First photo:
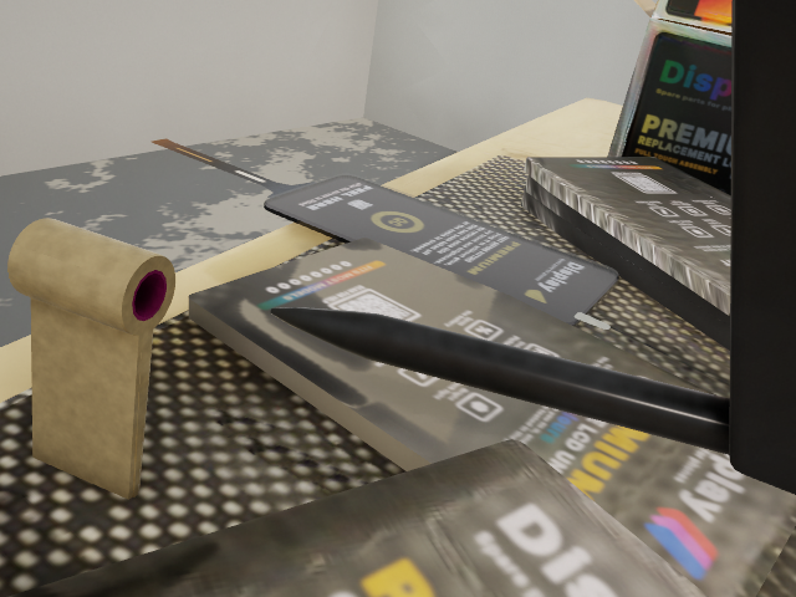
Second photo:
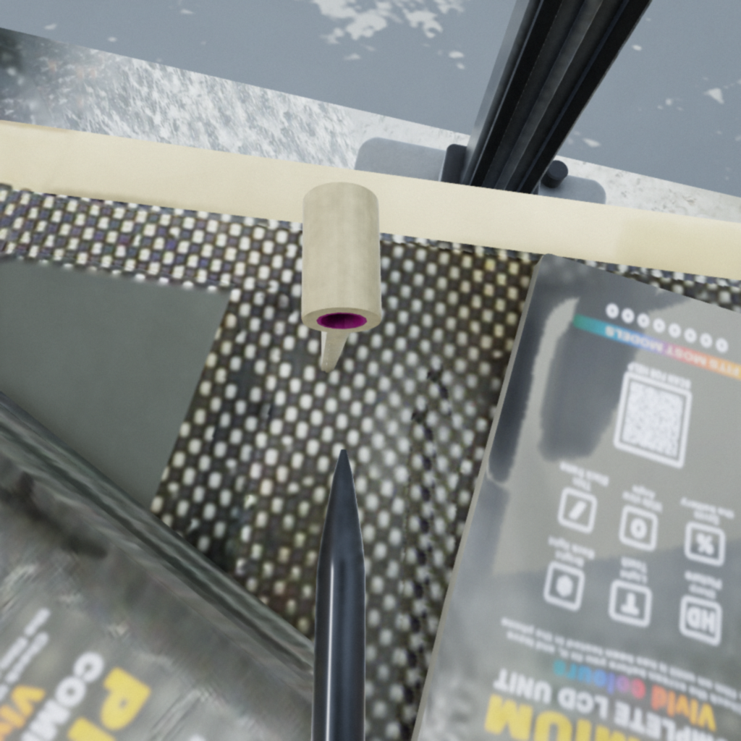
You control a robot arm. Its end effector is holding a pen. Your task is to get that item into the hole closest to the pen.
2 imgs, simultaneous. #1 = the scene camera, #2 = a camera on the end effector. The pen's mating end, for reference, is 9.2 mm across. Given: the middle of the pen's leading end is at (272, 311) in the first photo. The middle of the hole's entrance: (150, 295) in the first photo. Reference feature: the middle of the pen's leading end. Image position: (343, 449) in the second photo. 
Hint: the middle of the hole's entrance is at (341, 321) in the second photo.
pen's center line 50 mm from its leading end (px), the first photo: (511, 371)
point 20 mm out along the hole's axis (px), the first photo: (229, 323)
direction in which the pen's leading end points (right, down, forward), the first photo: [-0.92, -0.21, 0.32]
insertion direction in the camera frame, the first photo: [-0.92, -0.29, 0.25]
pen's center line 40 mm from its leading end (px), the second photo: (339, 676)
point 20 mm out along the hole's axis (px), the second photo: (342, 407)
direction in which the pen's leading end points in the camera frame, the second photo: [0.00, -0.95, 0.32]
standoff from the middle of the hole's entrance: 29.6 mm
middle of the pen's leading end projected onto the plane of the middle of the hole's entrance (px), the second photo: (342, 311)
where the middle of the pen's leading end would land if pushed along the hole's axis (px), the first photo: (150, 269)
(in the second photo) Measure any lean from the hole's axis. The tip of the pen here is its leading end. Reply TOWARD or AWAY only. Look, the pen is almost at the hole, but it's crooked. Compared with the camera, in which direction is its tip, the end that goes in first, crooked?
AWAY
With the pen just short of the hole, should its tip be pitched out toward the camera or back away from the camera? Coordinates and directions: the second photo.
Out toward the camera
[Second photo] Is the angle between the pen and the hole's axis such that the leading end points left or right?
right
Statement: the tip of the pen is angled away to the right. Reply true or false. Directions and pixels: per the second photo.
true
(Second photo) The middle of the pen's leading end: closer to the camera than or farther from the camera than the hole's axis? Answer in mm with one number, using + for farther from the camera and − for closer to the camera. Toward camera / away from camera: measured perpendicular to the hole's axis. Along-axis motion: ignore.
-6.3
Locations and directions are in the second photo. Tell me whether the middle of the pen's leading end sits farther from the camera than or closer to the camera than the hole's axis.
closer
